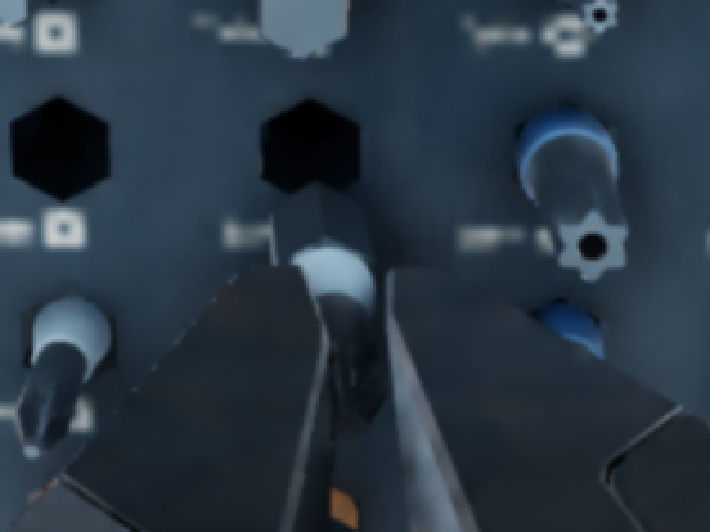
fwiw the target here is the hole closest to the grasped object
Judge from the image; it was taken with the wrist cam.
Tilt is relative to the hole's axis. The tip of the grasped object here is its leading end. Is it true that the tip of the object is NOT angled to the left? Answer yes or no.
no
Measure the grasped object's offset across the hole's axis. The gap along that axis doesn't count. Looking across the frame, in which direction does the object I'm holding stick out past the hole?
To the right.
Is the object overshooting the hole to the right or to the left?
right
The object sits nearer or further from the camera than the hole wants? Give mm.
Further, 4.3 mm.
